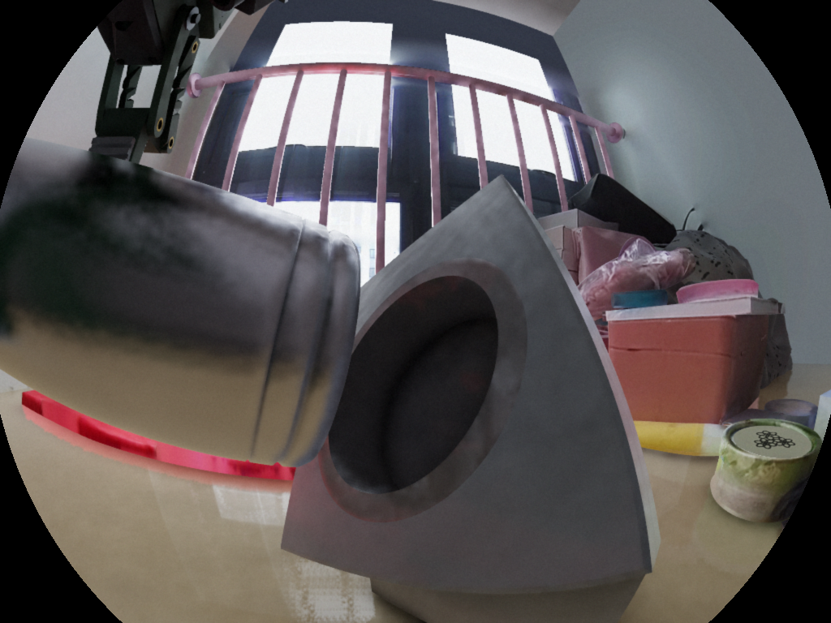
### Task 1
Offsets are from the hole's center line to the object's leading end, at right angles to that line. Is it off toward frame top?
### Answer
No
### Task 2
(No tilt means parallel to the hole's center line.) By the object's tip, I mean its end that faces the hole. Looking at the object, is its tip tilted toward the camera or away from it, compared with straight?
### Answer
toward
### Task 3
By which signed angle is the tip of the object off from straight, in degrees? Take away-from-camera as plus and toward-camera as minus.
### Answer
-2°
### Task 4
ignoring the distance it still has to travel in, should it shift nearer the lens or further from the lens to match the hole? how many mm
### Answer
nearer the lens, 8.0 mm
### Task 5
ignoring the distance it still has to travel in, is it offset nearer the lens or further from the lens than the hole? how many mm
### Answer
further from the lens, 8.0 mm
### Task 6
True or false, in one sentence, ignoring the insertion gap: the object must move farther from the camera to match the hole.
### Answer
False, it must not move farther from the camera.
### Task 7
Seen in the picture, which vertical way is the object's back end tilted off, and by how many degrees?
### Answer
Down, 17°
